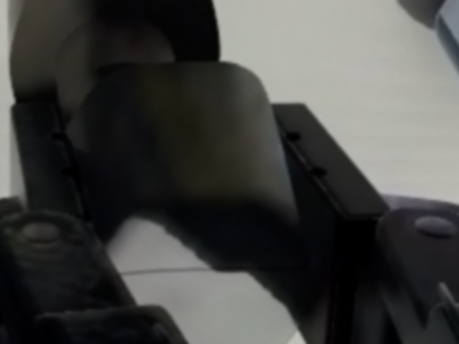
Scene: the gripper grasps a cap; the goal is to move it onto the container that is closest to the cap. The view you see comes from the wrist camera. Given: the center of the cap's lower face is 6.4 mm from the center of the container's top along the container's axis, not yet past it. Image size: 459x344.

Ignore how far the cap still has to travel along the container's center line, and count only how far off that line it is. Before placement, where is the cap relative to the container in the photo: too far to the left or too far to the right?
It's too far to the right.
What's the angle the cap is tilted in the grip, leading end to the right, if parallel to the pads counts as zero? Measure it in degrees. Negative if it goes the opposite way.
-0.2
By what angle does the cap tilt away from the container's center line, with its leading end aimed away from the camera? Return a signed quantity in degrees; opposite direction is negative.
-11.0
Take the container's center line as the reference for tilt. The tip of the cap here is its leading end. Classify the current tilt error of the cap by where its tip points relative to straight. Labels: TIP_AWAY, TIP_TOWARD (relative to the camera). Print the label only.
TIP_TOWARD
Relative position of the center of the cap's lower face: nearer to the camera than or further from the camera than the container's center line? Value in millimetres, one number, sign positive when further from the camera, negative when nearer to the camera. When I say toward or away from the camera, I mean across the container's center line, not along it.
6.7
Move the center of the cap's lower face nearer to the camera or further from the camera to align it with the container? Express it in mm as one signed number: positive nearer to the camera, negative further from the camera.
6.7
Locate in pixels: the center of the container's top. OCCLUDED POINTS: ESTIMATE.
[125, 114]
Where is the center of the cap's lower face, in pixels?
[163, 174]
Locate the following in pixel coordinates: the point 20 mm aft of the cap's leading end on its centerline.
[188, 296]
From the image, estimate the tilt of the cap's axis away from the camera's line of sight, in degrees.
52.1°
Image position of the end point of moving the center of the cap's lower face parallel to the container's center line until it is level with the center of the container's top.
[156, 145]
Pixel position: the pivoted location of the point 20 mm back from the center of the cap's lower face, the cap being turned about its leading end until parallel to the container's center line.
[185, 277]
